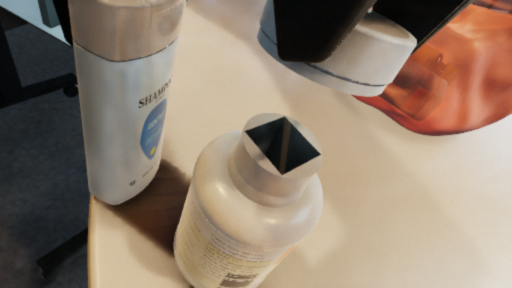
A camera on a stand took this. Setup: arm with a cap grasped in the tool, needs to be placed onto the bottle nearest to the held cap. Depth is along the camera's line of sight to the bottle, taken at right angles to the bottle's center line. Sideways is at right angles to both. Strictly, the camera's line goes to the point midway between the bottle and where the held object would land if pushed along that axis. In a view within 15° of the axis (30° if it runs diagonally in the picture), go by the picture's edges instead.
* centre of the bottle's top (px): (283, 143)
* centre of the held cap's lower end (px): (320, 58)
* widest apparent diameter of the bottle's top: 87 px
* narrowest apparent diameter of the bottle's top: 58 px
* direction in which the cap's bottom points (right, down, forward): [-0.33, 0.76, 0.57]
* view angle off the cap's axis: 74 degrees
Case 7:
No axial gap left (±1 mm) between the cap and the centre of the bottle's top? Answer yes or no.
no
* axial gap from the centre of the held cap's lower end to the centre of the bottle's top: 34.8 mm
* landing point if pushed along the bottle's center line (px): (276, 139)
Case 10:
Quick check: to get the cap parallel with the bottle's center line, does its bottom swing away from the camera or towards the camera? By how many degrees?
10 degrees away
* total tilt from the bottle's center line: 10 degrees
